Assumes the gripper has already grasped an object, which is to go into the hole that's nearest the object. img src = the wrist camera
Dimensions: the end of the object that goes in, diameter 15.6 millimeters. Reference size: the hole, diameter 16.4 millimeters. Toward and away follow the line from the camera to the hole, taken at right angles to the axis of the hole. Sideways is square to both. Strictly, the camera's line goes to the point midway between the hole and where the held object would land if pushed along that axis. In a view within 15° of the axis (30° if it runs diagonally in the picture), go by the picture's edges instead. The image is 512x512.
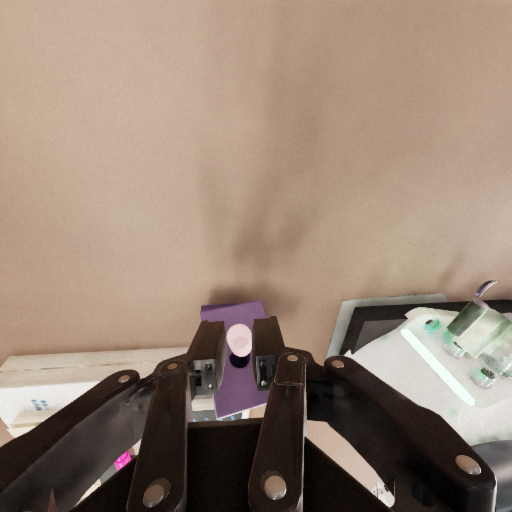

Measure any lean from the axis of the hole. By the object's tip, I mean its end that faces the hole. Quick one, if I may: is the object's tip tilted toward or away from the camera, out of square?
Away
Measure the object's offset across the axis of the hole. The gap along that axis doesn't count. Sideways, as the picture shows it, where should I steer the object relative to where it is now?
Further right
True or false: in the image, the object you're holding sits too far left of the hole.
True
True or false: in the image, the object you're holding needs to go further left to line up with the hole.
False
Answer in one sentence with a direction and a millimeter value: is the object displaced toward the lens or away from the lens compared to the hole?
It is displaced 2.5 mm away from the lens.
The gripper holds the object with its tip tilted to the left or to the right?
The tip is tilted to the right.
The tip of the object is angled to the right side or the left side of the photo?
It is angled to the right side.
